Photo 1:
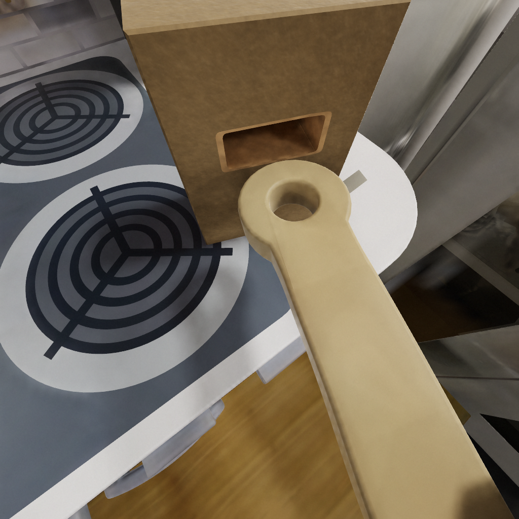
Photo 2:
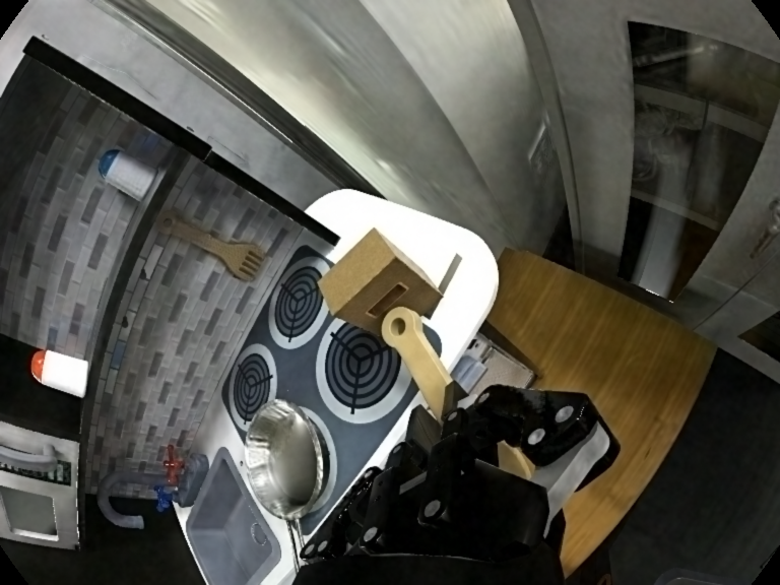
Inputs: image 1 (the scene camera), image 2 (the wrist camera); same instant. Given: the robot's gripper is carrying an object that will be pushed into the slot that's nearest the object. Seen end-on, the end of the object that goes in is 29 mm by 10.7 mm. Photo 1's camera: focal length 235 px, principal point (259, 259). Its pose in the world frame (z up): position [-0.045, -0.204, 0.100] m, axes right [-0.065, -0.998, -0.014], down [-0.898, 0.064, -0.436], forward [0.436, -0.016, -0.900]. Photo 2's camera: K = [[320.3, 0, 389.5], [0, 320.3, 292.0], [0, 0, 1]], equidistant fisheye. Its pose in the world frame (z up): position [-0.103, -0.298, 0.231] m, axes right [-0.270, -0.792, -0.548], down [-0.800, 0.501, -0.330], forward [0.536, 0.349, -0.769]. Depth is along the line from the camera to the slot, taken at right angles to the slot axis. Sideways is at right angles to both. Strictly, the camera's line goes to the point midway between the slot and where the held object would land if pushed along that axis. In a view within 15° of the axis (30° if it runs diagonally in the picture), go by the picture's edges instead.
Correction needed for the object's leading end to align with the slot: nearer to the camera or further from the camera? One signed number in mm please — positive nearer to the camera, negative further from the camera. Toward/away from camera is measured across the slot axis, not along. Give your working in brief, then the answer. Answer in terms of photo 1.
Photo 1: leading end at (275, 174), slot at (274, 143)
Photo 2: leading end at (392, 313), slot at (387, 300)
Let g be the gap along the axis, d the offset away from photo 1's camera, and s the offset to the right in photo 1
s ≈ -3.5 mm
In photo 1 it looks 7.6 mm out along the axis: 0.67 g + 0.74 d + 0.02 s = 7.6
In photo 2 it looks -1.7 mm across the axis (right is positive): 0.64 d + 0.77 s = -1.7
Solving: g = 9.7 mm, d = 1.6 mm
Answer: 1.6
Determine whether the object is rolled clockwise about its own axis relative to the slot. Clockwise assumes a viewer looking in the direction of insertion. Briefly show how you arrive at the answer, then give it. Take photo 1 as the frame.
Across its leading end, its midline runs from (255, 179) to (294, 168)
Matched to the slot, that would run from (255, 178) to (294, 170)
So it's rolled about 6° anticlockwise
Answer: No
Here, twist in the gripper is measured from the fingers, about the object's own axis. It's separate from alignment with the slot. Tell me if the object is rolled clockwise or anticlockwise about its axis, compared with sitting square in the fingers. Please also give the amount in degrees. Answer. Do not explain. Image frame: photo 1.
Anticlockwise, 4°
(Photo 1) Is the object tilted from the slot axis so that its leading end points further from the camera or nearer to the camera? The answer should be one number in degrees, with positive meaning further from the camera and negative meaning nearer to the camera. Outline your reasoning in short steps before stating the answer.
If it were straight, the object would be seen about 48° from end-on
It's seen about 46° from end-on
Its tail end leans 48 - 46 = 2° nearer to the camera, so its leading end points further from the camera
Answer: 2
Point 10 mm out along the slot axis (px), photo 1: (285, 165)
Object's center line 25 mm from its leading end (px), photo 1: (305, 242)
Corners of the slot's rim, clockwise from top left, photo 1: (221, 132), (326, 113), (316, 151), (227, 170)
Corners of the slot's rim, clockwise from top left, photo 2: (366, 311), (398, 283), (407, 289), (376, 317)
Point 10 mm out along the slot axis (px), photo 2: (393, 310)
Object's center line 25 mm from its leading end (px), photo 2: (408, 339)
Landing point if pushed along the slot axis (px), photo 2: (386, 304)
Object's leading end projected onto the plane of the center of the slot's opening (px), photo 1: (266, 153)
